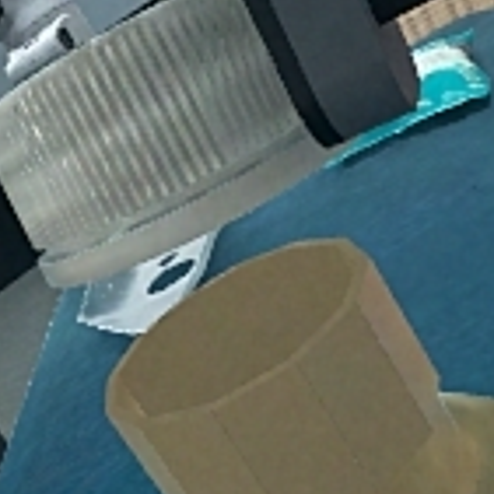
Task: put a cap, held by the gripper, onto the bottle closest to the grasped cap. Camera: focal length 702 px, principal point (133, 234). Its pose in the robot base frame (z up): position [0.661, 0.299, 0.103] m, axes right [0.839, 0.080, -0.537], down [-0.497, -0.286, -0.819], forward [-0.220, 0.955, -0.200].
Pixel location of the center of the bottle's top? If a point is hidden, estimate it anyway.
(228, 323)

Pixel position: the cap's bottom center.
(203, 202)

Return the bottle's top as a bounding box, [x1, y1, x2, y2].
[104, 237, 367, 427]

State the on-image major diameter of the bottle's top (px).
305 px

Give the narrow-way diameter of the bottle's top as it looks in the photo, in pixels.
116 px

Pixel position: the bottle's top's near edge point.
(261, 386)

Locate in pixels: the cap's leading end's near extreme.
(227, 224)

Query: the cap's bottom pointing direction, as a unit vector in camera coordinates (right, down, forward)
[0.47, 0.87, 0.13]

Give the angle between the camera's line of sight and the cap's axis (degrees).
82 deg

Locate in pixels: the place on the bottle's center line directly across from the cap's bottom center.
(170, 232)

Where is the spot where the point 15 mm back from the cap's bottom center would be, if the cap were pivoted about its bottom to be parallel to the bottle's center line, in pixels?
(129, 83)

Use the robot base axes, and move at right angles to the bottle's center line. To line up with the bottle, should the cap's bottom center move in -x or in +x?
-x

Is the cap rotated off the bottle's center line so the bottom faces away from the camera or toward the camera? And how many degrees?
toward, 5 deg

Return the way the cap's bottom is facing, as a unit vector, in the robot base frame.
[-0.07, -0.09, -0.99]

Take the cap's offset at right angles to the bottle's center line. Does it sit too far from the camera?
Yes.

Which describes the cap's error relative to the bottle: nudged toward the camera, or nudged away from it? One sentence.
It's nudged away from the camera.

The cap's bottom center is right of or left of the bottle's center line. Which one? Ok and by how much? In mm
right, 5 mm

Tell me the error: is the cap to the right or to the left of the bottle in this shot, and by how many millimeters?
To the right, 5 millimeters

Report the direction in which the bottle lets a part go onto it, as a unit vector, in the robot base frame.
[0.00, 0.00, -1.00]

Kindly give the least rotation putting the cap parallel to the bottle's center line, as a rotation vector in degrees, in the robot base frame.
[5, -4, 0]

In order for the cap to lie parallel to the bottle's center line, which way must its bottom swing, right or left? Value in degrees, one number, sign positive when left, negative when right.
-5

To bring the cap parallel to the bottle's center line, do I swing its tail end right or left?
left
